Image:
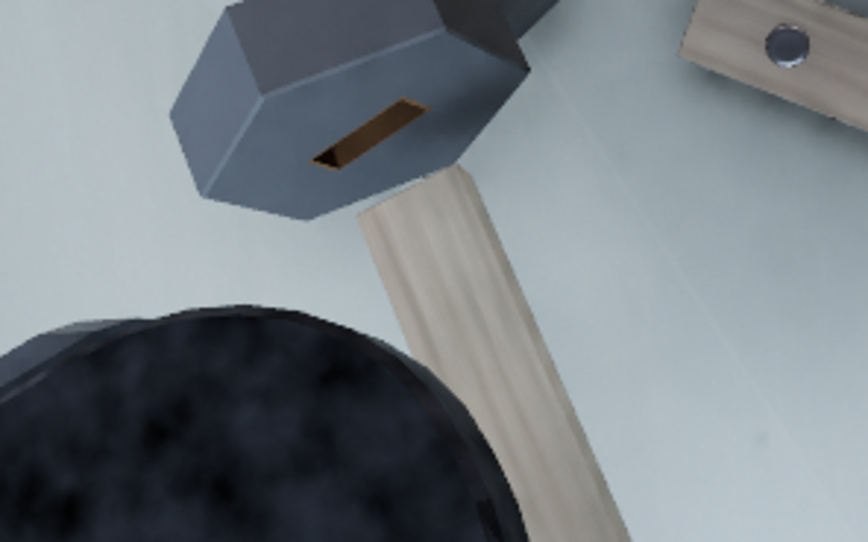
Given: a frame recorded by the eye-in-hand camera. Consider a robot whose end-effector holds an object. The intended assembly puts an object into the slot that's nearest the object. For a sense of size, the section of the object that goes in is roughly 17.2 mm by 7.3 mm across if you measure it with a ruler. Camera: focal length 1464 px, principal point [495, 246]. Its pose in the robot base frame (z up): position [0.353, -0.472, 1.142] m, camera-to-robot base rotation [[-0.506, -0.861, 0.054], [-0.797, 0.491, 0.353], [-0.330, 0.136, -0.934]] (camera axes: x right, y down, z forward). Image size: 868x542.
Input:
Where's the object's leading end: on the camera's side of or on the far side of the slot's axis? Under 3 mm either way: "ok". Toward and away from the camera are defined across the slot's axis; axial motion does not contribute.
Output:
Camera's side

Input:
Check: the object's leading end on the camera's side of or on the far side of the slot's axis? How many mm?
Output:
7 mm to the camera's side

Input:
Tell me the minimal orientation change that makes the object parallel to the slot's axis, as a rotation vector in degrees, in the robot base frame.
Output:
[0, 0, 0]

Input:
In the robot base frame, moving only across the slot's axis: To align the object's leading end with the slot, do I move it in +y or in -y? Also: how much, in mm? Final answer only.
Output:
5 mm +y

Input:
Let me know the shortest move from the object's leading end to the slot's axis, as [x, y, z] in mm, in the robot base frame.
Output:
[-1.6, 5.2, -5.2]

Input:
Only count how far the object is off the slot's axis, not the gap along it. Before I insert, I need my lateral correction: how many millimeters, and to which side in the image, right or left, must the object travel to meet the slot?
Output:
3 mm, left

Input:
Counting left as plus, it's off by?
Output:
-3 mm

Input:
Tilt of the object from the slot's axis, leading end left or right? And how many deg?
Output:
0.5° right

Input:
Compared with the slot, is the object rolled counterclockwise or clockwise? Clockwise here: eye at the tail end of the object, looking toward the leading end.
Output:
Clockwise

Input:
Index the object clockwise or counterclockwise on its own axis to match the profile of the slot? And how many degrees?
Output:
11.3° counterclockwise

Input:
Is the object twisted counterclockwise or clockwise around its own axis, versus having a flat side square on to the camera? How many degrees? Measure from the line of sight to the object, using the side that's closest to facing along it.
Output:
13.0° counterclockwise

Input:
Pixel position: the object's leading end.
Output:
[413, 194]

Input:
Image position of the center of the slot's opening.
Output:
[369, 135]

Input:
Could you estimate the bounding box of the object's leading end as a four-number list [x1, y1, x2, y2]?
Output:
[353, 160, 471, 226]

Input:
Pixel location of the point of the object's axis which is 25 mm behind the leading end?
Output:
[477, 344]

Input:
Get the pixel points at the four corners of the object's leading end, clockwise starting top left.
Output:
[353, 214], [455, 160], [471, 173], [372, 226]

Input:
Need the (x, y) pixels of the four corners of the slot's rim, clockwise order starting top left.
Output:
[311, 160], [400, 99], [427, 110], [339, 168]

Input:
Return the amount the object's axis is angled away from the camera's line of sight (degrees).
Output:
67.9

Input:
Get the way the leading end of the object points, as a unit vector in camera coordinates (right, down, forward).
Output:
[-0.38, -0.87, 0.32]

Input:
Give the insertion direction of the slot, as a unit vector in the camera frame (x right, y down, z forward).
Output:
[-0.39, -0.86, 0.32]

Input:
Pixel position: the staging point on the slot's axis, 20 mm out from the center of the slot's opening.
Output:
[417, 246]

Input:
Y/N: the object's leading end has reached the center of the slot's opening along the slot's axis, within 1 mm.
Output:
No

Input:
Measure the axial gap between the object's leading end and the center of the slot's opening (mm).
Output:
15

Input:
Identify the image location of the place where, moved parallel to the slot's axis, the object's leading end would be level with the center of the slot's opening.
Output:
[376, 110]

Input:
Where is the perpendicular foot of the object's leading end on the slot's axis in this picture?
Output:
[404, 216]

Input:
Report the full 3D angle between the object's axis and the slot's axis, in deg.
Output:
0.5
